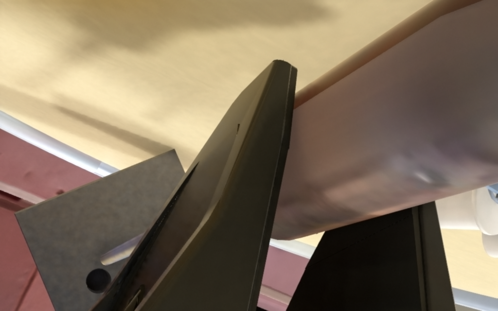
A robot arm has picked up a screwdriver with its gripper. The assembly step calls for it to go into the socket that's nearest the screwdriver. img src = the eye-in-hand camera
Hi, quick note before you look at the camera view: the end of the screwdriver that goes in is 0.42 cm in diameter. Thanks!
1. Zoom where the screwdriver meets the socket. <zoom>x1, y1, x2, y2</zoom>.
<zoom>60, 210, 160, 310</zoom>
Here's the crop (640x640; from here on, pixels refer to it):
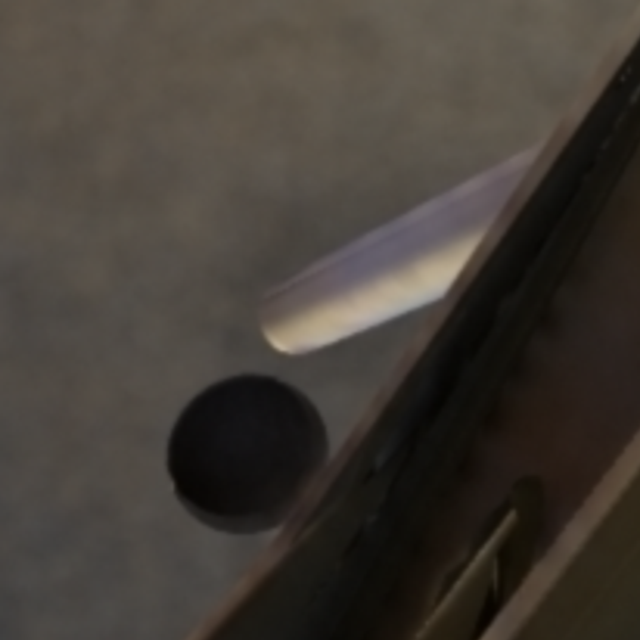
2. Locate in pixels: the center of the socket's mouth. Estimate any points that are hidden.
(248, 454)
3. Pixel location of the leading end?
(297, 314)
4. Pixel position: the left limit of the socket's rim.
(166, 454)
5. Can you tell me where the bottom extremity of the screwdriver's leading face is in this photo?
(296, 353)
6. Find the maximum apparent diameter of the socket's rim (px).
166 px
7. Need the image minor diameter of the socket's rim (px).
155 px
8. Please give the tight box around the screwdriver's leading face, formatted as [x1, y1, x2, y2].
[259, 275, 335, 353]
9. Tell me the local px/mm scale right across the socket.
18.8
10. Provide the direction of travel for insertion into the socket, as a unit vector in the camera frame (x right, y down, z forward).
[-0.29, 0.18, 0.94]
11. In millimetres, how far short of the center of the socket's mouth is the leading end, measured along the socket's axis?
Can't tell exactly from nearly end-on: about 8 to 29 mm. A side view would settle it.
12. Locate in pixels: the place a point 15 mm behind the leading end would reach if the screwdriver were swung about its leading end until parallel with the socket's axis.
(311, 312)
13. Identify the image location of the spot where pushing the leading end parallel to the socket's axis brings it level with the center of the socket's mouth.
(286, 316)
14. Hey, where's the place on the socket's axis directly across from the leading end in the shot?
(256, 462)
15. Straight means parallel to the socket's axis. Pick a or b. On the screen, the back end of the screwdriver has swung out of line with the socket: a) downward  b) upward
b
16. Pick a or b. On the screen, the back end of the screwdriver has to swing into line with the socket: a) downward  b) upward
a
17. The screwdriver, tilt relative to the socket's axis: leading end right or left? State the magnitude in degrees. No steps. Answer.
Left, 12°
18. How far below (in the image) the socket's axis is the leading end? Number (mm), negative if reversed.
-7.5
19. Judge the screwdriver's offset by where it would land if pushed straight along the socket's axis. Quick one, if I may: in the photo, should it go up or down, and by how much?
Down, 7.5 mm
